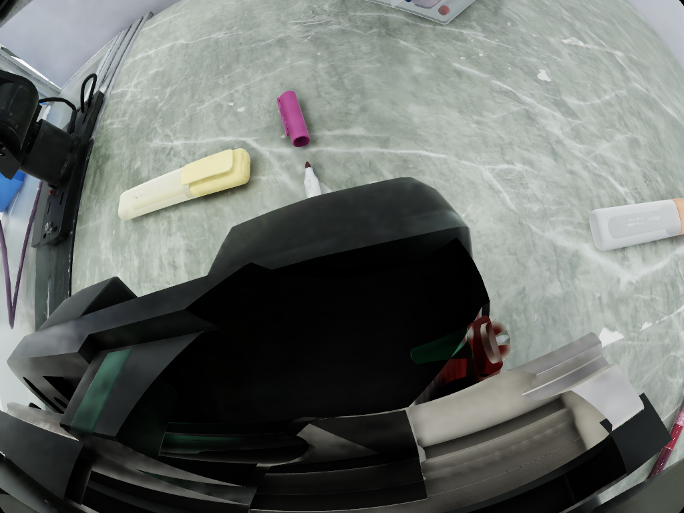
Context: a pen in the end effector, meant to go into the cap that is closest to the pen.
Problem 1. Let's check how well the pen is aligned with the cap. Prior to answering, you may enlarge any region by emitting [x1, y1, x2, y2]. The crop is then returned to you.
[260, 110, 360, 210]
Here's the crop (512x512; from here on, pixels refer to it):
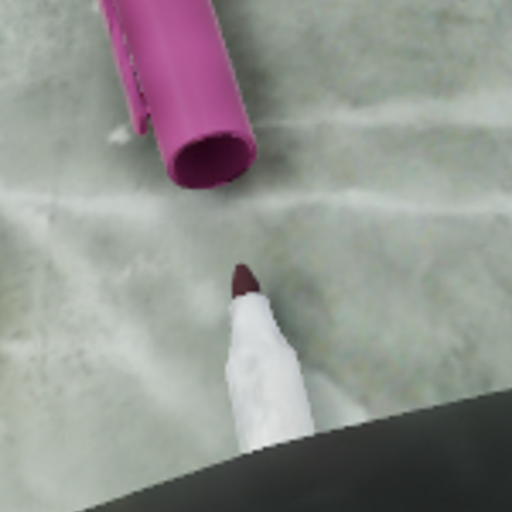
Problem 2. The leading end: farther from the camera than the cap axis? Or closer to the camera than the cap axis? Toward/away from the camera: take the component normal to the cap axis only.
Farther
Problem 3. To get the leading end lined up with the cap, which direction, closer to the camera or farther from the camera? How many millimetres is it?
Closer, 3.1 mm
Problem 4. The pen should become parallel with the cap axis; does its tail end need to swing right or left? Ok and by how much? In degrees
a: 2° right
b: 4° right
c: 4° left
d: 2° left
b
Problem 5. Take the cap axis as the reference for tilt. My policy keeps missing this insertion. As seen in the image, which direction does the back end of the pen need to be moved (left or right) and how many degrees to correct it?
Right, 4 degrees
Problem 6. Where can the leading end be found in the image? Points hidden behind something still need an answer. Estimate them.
(240, 264)
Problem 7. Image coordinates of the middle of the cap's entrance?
(212, 161)
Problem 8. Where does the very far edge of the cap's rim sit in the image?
(219, 183)
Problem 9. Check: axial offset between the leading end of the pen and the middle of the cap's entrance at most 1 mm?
No
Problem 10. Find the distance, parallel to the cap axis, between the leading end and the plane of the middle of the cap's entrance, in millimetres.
13.0 mm
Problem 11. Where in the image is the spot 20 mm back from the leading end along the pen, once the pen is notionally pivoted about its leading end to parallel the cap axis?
(286, 413)
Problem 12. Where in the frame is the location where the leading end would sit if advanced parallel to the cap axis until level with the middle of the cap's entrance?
(213, 177)
